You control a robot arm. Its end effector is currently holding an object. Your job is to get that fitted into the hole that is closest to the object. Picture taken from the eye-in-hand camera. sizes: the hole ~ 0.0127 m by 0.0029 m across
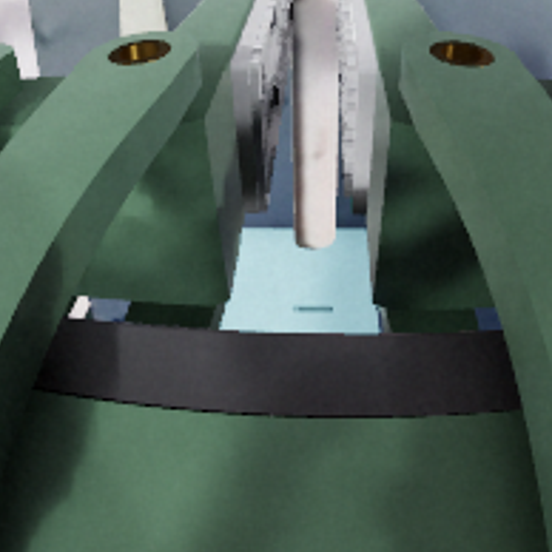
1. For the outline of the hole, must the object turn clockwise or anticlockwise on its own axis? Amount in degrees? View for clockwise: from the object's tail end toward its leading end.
Hard to tell from this view: probably between 15° clockwise and 13° anticlockwise. A closer look or another angle would help.

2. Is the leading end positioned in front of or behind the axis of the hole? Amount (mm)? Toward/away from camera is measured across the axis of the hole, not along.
in front, 3 mm

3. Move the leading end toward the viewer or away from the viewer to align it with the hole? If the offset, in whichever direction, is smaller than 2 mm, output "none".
away
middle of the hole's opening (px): [312, 308]
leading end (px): [314, 248]
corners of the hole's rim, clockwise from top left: [292, 305], [332, 305], [332, 311], [292, 311]
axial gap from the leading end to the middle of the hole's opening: 25 mm
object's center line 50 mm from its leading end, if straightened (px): [313, 74]
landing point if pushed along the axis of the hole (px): [314, 315]
